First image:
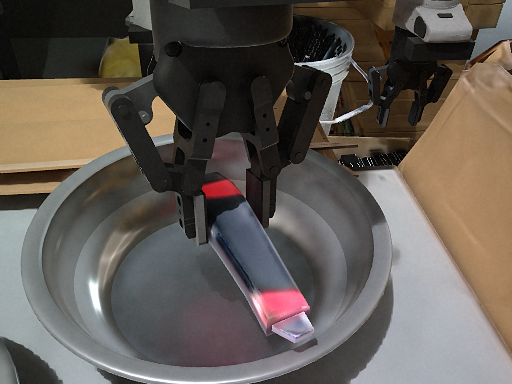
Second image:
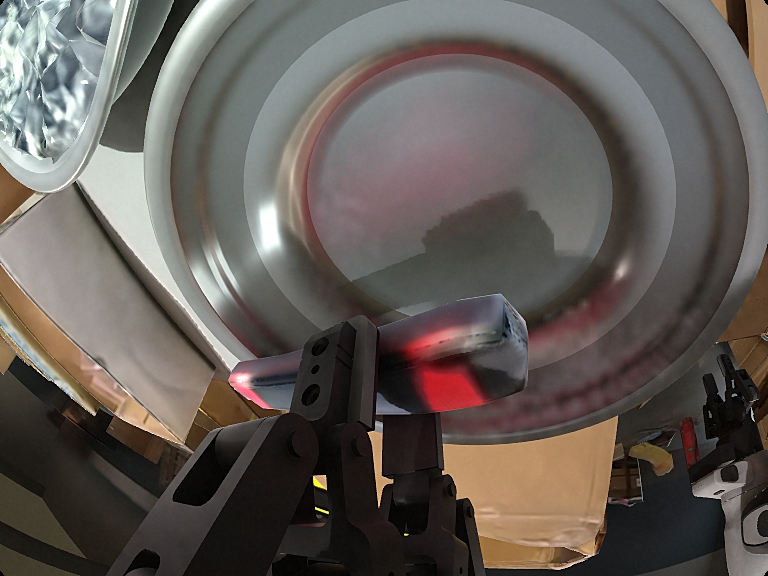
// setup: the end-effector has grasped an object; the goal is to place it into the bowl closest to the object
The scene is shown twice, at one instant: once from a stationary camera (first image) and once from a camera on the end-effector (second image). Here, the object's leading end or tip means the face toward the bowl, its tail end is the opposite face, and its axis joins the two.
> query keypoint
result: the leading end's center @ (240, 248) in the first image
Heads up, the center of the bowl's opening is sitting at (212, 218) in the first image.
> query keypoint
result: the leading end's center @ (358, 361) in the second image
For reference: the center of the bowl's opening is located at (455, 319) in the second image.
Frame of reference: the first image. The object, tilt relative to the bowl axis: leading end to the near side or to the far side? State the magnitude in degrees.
Far side, 1°
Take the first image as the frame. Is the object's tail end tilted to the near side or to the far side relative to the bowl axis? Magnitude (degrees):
Near side, 1°
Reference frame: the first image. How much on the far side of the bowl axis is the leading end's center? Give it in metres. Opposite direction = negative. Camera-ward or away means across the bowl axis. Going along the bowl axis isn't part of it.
-0.0384
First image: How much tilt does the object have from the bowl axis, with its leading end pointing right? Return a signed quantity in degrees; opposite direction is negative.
0
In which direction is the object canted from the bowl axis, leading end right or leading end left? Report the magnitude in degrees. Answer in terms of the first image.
0°
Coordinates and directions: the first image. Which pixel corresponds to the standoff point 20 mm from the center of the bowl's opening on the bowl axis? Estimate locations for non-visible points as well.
(211, 197)
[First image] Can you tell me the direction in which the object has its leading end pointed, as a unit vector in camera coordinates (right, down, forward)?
[-0.02, 0.78, 0.63]
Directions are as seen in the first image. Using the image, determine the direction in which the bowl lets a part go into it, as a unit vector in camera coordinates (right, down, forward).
[-0.03, 0.79, 0.61]
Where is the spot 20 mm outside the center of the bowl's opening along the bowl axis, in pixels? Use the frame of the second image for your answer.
(451, 366)
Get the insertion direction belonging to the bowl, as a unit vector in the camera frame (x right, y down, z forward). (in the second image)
[0.19, -0.68, 0.71]
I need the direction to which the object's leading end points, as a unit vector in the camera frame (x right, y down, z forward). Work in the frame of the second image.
[0.22, -0.68, 0.70]
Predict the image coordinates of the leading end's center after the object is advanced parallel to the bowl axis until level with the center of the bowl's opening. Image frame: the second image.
(363, 346)
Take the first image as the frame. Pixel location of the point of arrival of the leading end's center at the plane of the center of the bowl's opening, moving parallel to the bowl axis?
(240, 256)
